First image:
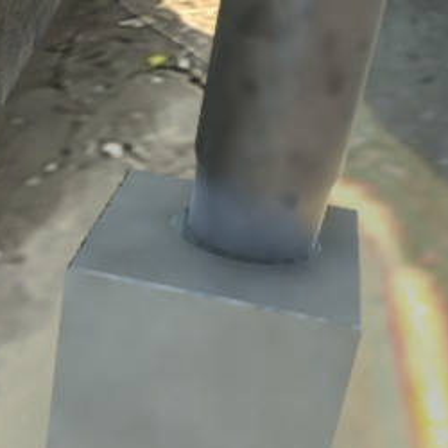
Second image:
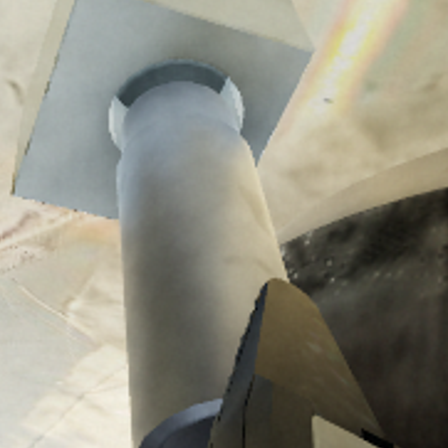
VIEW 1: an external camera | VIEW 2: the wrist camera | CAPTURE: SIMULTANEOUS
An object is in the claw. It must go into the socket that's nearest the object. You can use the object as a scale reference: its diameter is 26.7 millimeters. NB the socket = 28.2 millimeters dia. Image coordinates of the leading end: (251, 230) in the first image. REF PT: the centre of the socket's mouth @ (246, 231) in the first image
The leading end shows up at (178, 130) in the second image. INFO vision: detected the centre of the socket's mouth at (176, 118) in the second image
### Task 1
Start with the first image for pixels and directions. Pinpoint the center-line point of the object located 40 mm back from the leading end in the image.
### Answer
(297, 18)

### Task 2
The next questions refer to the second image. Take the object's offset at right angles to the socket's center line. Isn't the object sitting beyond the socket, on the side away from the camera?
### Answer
Yes

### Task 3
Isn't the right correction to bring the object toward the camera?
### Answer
Yes

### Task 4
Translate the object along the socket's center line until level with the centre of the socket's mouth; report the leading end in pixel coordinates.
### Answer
(177, 126)

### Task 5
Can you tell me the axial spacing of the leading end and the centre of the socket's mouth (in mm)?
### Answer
1 mm

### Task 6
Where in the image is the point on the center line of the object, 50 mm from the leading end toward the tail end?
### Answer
(208, 305)

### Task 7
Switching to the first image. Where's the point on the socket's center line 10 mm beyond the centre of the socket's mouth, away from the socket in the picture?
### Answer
(255, 183)

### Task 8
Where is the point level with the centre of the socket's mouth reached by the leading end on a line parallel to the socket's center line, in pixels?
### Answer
(250, 236)

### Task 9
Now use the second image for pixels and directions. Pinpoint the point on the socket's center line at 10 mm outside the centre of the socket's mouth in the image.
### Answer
(180, 145)
